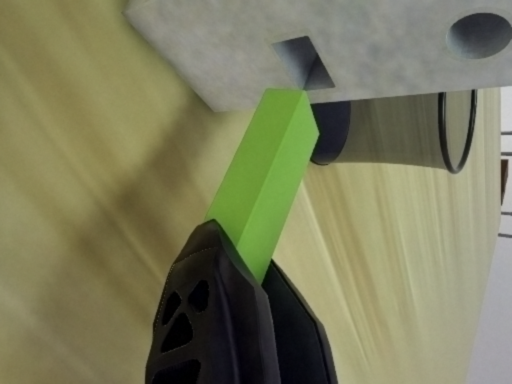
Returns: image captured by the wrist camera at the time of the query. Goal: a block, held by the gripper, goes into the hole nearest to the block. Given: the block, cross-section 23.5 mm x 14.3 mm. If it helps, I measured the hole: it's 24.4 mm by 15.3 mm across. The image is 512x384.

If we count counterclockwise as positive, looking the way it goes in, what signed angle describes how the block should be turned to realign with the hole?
13°
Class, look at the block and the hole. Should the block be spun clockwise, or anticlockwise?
anticlockwise
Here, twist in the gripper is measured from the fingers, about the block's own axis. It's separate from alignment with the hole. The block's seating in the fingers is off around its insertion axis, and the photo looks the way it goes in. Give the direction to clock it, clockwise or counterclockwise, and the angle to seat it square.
counterclockwise, 12°
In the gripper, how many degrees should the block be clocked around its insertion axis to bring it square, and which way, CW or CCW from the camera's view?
12° CCW
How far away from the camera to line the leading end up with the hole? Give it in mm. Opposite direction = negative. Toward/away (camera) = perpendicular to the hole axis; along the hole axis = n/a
-3.4
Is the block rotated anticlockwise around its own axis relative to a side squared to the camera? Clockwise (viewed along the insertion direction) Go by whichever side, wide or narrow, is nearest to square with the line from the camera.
Yes
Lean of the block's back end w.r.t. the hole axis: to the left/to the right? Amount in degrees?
0 degrees
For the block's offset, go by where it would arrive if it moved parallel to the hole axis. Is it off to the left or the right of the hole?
right
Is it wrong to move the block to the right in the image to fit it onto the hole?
Yes
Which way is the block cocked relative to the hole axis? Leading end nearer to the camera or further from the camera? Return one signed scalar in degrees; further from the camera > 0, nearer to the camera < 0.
1
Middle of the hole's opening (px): [304, 66]
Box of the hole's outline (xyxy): [270, 35, 336, 91]
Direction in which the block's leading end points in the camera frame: [0.37, -0.86, 0.35]
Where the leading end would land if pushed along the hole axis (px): [309, 75]
